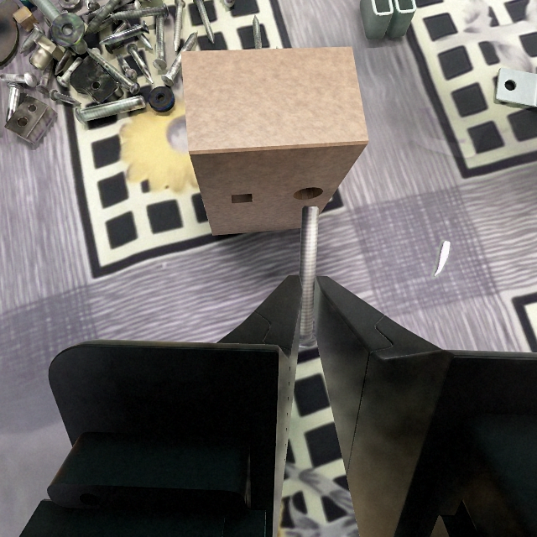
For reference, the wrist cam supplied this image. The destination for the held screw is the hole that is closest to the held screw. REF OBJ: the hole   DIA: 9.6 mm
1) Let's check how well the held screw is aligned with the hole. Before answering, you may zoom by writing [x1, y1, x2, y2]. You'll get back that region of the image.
[240, 170, 380, 310]
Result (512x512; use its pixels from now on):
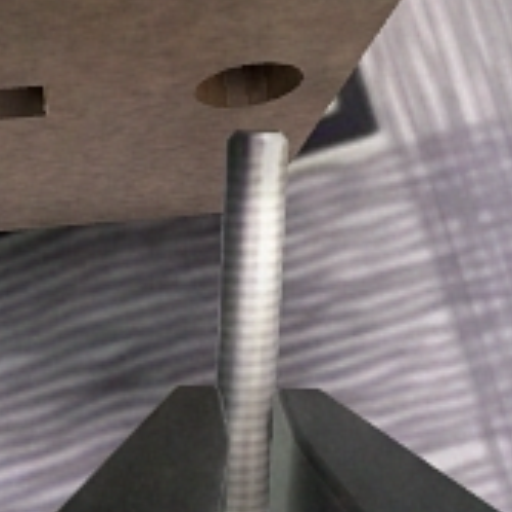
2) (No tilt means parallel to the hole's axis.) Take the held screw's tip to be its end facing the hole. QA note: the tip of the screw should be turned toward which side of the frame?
Left
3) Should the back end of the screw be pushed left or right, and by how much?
Right, 11°
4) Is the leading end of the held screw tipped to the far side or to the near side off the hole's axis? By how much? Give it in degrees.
23° to the near side
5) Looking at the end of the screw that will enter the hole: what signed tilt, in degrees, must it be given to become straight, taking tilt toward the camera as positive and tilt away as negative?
-23°
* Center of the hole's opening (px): (248, 86)
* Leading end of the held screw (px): (257, 131)
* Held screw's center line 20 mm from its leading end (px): (247, 353)
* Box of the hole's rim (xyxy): [193, 62, 304, 107]
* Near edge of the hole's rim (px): (245, 64)
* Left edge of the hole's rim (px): (193, 95)
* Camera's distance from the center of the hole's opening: 11.1 cm
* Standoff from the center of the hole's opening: 4.2 mm
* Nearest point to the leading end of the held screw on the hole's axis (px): (255, 131)
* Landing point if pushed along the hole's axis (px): (251, 85)
